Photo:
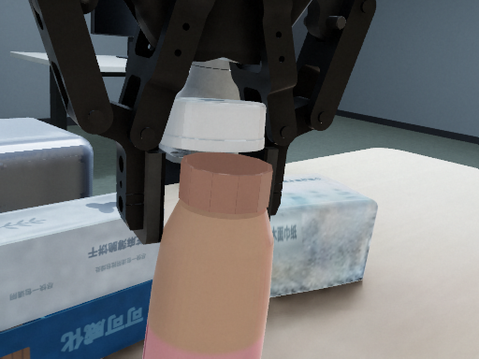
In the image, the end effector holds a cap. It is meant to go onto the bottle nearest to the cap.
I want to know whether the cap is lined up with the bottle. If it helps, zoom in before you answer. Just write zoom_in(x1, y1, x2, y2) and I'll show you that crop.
zoom_in(100, 40, 310, 250)
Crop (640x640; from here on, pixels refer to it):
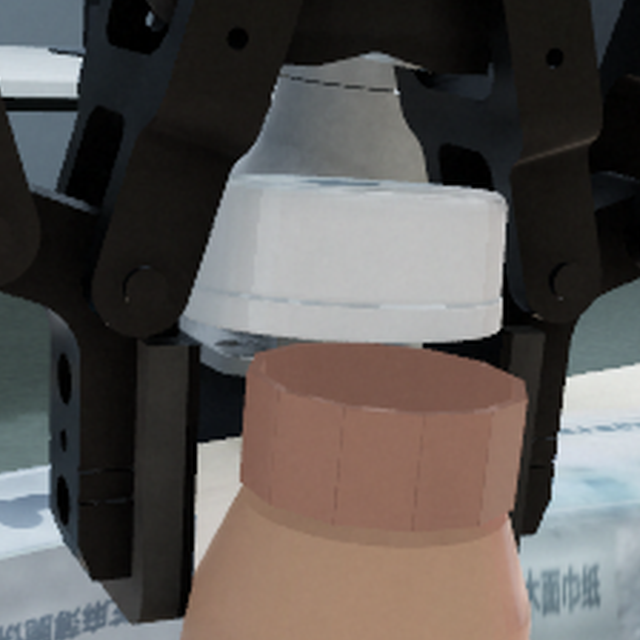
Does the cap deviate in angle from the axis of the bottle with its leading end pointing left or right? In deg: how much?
right, 2°
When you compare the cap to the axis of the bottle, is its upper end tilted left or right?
left
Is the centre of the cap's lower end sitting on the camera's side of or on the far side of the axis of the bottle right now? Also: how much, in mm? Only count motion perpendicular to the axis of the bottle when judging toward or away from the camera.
far side, 9.5 mm
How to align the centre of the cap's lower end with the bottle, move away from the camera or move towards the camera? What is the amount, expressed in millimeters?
towards, 9.5 mm
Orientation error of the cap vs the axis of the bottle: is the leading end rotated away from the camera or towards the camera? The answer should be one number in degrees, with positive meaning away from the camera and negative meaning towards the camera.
-5
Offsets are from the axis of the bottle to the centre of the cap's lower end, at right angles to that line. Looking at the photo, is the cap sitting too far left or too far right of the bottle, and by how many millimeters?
Too far left, 6.4 mm
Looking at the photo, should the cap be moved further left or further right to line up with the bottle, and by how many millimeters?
Further right, 6.4 mm
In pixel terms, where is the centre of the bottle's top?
(388, 374)
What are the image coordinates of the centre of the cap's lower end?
(342, 319)
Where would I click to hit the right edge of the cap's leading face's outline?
(500, 328)
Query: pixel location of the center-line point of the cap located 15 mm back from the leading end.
(348, 202)
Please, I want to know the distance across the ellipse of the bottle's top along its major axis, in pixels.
280 px
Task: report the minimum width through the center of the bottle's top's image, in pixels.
69 px
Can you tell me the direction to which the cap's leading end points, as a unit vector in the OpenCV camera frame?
[-0.06, 0.98, 0.19]
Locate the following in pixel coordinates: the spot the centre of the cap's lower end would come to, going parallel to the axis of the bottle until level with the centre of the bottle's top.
(339, 351)
